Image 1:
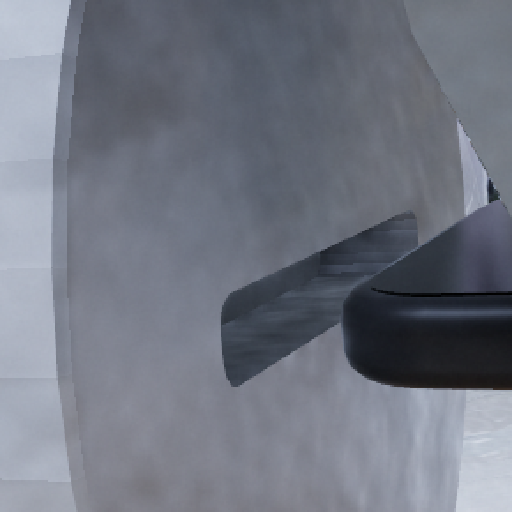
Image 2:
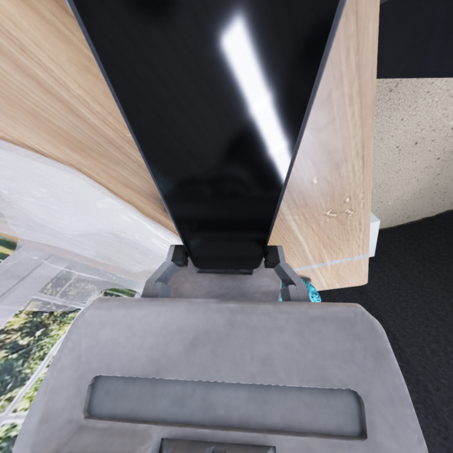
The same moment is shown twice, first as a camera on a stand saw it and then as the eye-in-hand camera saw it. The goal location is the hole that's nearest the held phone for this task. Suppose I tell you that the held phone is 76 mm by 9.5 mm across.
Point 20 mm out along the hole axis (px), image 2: (221, 262)
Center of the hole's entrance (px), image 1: (339, 282)
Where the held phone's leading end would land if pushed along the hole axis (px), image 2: (227, 271)
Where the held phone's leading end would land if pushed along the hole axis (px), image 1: (323, 277)
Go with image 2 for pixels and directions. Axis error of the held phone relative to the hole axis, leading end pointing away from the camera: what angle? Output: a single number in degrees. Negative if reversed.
0
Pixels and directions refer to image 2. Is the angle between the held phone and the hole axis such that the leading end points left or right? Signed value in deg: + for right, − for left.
-1
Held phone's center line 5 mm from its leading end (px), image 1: (457, 273)
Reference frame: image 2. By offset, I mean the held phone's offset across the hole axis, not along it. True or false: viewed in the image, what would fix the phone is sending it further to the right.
False
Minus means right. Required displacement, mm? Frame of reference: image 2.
5.3 mm
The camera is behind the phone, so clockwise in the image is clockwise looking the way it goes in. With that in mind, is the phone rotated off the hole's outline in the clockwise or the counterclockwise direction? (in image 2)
It's rotated off in the counterclockwise direction.
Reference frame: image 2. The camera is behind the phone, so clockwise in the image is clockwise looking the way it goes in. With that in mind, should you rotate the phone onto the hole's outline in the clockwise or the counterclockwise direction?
Rotate it in the clockwise direction.
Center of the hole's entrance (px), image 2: (222, 269)
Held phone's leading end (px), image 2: (226, 266)
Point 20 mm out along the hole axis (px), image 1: (490, 278)
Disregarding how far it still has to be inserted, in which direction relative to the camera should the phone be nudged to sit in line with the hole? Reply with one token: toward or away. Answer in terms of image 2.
away
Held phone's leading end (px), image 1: (418, 274)
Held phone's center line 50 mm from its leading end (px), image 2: (224, 241)
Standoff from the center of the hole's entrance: 12.4 mm
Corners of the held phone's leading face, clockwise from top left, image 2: (201, 263), (253, 263), (253, 270), (200, 269)
